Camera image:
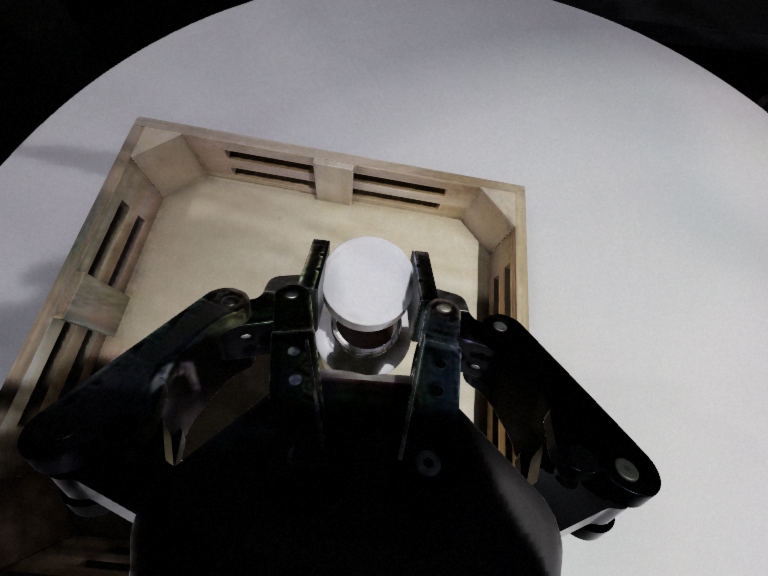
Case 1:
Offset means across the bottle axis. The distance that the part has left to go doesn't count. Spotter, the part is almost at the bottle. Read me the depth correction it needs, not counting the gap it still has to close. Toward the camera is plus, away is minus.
+7.3 mm

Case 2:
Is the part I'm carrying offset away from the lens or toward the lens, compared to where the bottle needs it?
It's offset away from the lens.

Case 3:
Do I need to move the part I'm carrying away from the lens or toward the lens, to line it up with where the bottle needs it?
I need to move it toward the lens.

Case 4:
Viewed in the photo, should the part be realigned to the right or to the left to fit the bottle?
Right
